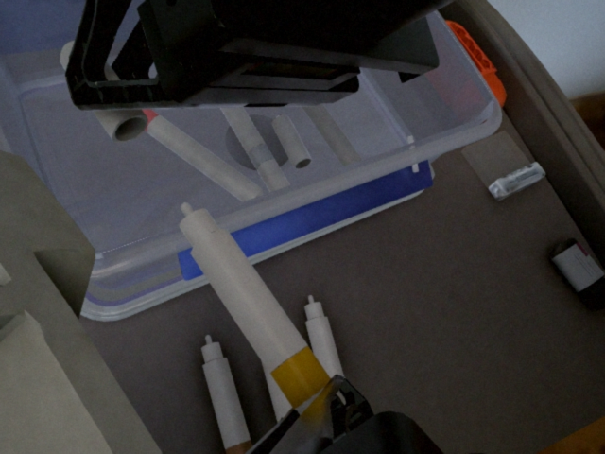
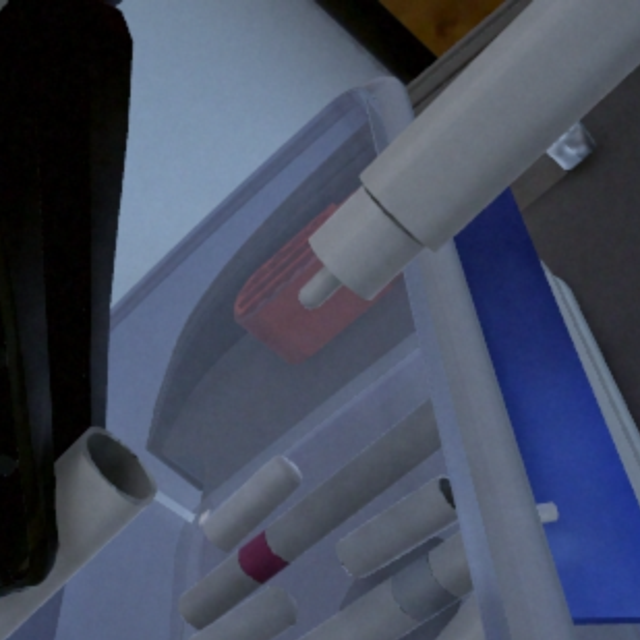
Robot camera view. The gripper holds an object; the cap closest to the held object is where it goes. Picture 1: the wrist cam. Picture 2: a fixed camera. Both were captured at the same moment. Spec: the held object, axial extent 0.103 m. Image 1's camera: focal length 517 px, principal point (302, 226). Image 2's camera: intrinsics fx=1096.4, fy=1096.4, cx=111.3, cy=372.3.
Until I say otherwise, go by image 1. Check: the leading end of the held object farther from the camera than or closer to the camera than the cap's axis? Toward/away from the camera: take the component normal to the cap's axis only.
Farther

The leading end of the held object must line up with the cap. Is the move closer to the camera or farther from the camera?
Closer
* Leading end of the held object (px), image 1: (183, 203)
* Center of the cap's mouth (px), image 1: (130, 129)
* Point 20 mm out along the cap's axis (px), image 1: (161, 174)
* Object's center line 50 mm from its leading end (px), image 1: (269, 331)
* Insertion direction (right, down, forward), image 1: [-0.59, -0.78, 0.23]
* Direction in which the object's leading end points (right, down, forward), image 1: [-0.58, -0.78, 0.24]
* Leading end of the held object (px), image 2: (302, 305)
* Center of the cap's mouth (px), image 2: (119, 465)
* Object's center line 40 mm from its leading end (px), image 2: (567, 49)
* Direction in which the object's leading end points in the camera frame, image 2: [-0.64, 0.66, 0.39]
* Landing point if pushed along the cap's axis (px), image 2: (130, 471)
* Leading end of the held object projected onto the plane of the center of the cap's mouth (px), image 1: (132, 132)
